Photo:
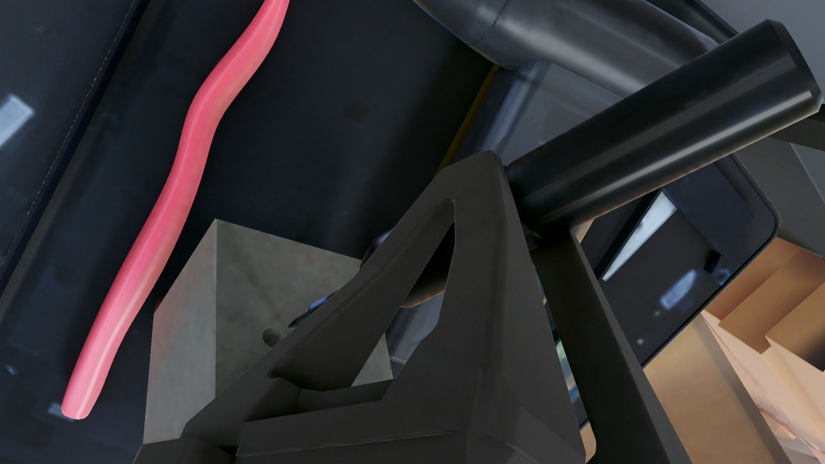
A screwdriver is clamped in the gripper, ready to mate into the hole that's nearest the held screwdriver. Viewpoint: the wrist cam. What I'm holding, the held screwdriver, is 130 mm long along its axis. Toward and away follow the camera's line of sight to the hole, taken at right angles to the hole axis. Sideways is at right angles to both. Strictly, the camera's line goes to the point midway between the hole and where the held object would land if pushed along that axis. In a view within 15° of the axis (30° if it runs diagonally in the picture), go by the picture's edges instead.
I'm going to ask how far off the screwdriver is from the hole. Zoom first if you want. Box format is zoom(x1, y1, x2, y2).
zoom(250, 280, 350, 380)
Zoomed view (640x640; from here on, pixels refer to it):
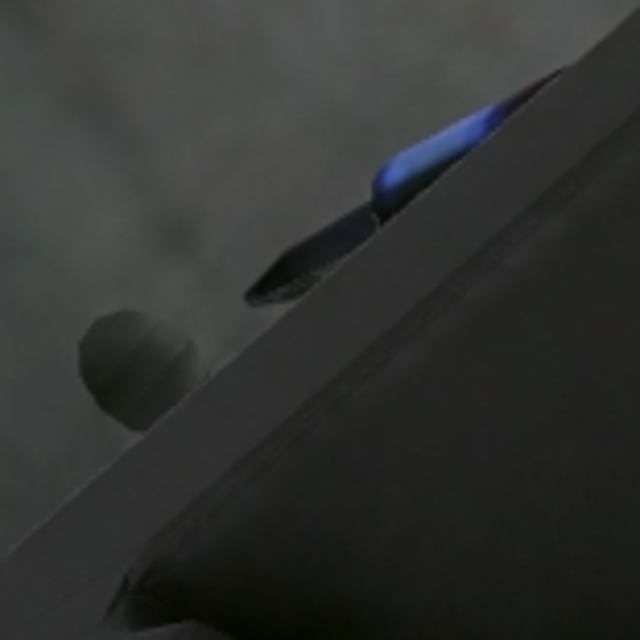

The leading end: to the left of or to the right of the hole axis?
right

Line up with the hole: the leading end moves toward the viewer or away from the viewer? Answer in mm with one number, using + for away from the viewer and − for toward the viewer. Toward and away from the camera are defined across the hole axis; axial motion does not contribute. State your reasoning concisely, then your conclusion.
Leading end at (251, 299), hole at (146, 372)
Gap along the axis ≈ 1.5 mm
Pushed straight in, it lands at (235, 318)
Its miss has a component of 98.6 px away from the viewer
Scale that way ≈ 18.21 px/mm
Offset = 98.6 / 18.21 = 5.4 mm
Final answer: -5.4

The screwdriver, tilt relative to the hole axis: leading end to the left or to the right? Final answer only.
left
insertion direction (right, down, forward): [-0.57, 0.62, 0.55]
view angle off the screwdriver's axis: 47°
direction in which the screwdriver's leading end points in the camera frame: [-0.76, 0.42, 0.49]
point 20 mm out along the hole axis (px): (381, 98)
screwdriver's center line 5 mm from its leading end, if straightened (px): (308, 234)
